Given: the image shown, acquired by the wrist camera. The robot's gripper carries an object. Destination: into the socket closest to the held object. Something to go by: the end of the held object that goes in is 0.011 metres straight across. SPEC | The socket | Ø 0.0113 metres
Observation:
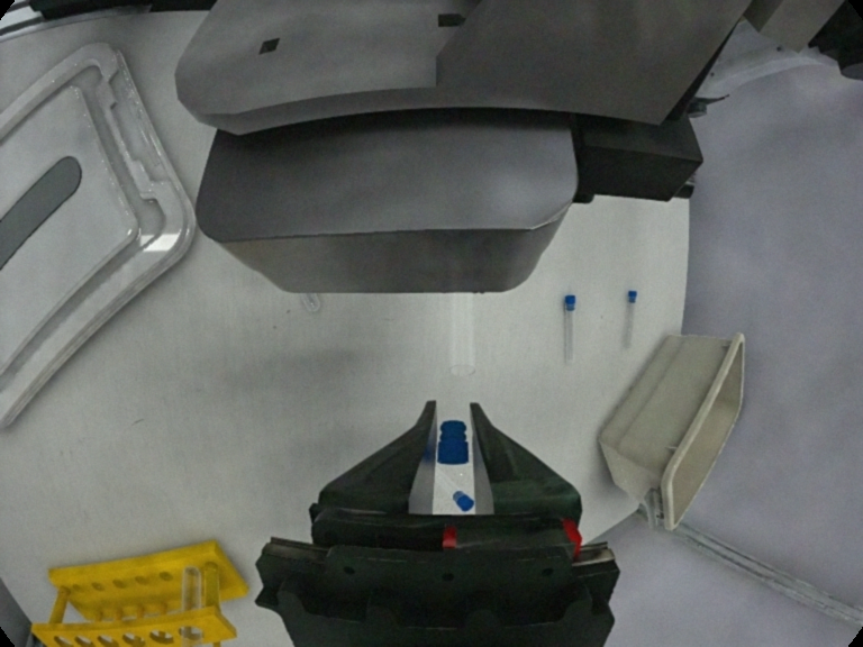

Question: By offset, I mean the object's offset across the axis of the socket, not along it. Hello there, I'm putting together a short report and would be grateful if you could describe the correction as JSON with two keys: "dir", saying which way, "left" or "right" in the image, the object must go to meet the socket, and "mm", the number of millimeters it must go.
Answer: {"dir": "right", "mm": 4}
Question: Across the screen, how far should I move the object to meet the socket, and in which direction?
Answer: 4 mm to the right
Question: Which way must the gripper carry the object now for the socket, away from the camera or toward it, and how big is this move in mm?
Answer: Away from the camera, 5 mm.
